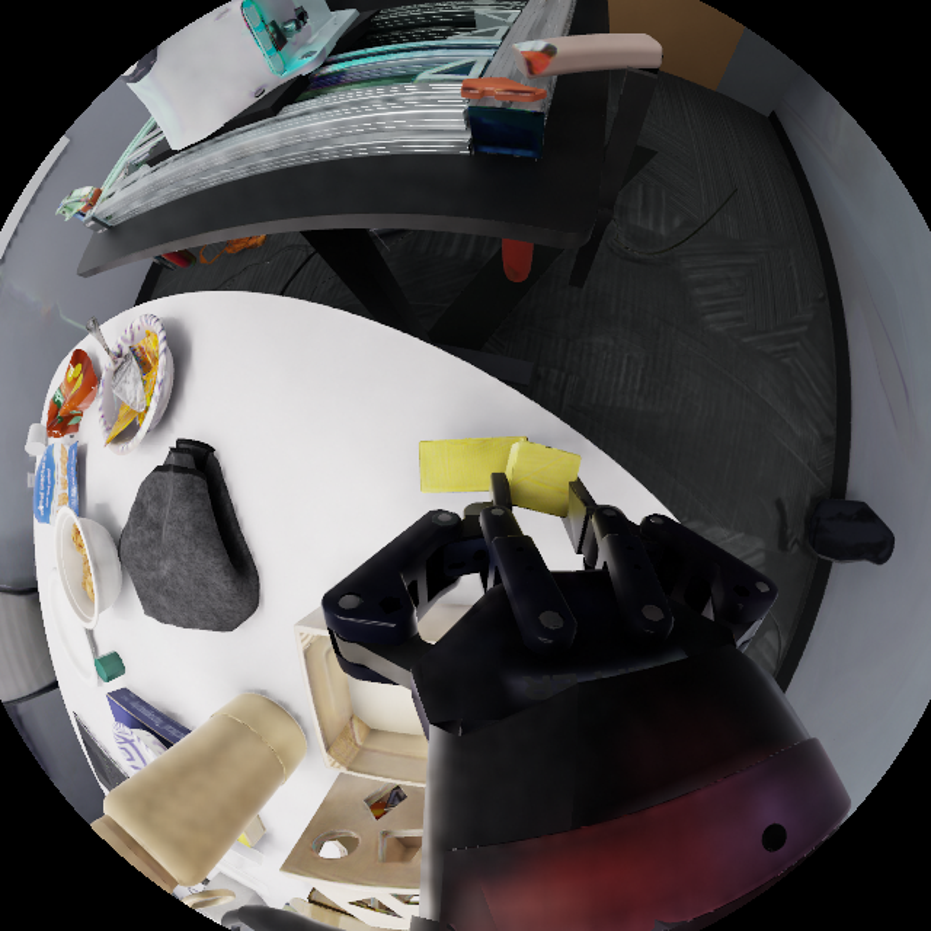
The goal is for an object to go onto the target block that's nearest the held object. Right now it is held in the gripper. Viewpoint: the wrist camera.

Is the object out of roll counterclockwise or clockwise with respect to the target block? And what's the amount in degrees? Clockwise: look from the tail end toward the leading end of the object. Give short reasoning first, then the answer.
Across its leading end, its midline runs from [526, 505] to [540, 450]
Matched to the target block, that would run from [534, 506] to [532, 449]
So it's rolled about 16° clockwise
So: 16° clockwise
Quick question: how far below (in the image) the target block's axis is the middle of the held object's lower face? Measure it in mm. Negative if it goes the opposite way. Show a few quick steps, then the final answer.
Leading end at [533, 478], target block at [473, 464]
Gap along the axis ≈ 2.7 mm
Pushed straight on, it lands at [532, 477]
Its miss has a component of 13.4 px down in the image
Scale that way ≈ 1.89 px/mm
Offset = 13.4 / 1.89 = 7.1 mm
So: 7.1
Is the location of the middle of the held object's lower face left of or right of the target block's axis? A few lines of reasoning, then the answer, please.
Leading end at [533, 478], target block at [473, 464]
Gap along the axis ≈ 2.7 mm
Pushed straight on, it lands at [532, 477]
Its miss has a component of 59.5 px right
Scale that way ≈ 1.89 px/mm
Offset = 59.5 / 1.89 = 31.5 mm
So: right
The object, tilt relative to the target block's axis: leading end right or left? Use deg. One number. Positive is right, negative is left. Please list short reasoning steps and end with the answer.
Leading end at [533, 478]
20 mm back along its center line: [540, 479]
If it were straight, that would be at [536, 478]
The difference has a component of 3.9 px right
At about 2.12 px/mm, that's 3.9 / 2.12 = 1.8 mm
Its tail end leans asin(1.8 / 20) = 5° that way, so its leading end points left
So: -5
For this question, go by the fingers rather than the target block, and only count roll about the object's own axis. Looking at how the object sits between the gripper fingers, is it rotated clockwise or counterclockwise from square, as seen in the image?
Clockwise
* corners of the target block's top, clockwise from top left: [418, 440], [528, 435], [530, 489], [419, 493]
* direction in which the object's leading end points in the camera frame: [0.01, 0.01, 1.00]
